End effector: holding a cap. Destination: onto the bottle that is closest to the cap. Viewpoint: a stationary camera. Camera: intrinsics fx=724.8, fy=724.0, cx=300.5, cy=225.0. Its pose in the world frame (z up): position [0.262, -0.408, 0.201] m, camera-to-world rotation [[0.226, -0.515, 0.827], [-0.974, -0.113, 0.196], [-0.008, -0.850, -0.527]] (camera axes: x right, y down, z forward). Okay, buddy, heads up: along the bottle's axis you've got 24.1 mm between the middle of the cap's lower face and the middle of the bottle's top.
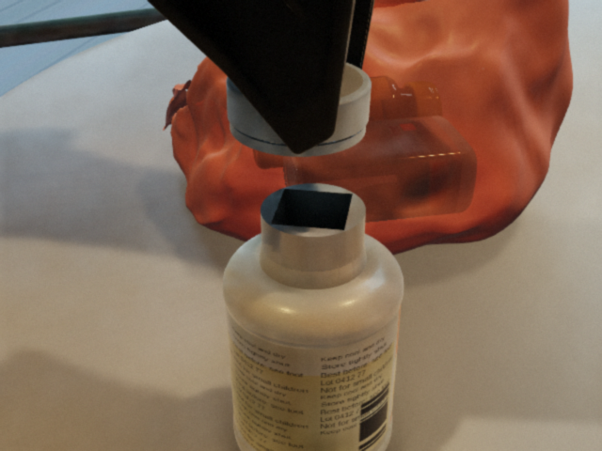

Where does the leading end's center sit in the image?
[297, 126]
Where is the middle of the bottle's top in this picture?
[313, 208]
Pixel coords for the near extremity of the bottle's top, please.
[313, 237]
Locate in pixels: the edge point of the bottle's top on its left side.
[259, 208]
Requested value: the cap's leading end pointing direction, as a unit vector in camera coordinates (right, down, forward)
[-0.02, 0.85, 0.53]
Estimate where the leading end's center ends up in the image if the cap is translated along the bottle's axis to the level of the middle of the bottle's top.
[298, 200]
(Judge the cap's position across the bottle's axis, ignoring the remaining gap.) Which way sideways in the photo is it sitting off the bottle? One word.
left
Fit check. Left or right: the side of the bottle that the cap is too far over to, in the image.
Left
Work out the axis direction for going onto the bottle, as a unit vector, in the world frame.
[0.00, 0.00, -1.00]
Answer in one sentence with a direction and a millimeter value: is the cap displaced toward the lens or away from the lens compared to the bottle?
It is displaced 4.5 mm away from the lens.
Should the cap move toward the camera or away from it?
toward
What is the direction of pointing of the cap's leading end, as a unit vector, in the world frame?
[-0.01, 0.03, -1.00]
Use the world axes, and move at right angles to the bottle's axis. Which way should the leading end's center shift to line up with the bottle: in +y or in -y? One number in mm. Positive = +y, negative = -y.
-5.1
